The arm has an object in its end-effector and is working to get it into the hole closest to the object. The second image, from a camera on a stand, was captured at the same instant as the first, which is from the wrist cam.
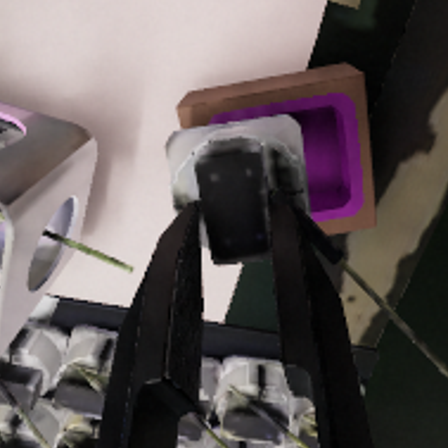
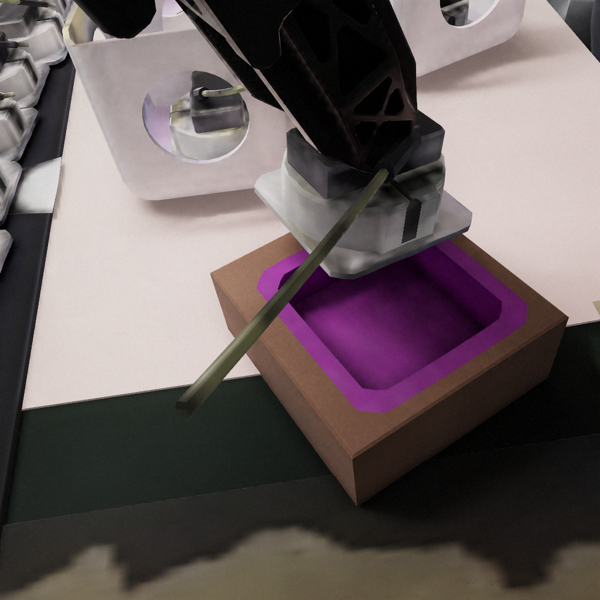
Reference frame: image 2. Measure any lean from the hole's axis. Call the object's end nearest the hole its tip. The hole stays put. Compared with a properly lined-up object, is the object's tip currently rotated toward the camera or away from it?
The tip is rotated 4° toward the camera.

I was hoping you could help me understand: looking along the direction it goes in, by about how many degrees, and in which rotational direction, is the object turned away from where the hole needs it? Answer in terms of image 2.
2° clockwise

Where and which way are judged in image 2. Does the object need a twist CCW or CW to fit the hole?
It needs a 2° twist CCW.

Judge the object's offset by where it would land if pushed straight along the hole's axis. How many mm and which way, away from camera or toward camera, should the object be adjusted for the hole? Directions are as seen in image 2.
19.3 mm toward the camera.

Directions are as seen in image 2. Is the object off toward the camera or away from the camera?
away from the camera

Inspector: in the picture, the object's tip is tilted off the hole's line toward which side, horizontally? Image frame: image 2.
Left

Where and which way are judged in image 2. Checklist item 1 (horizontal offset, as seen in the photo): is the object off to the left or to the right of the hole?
Left

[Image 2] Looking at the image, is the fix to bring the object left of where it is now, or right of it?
The fix is to bring it right.
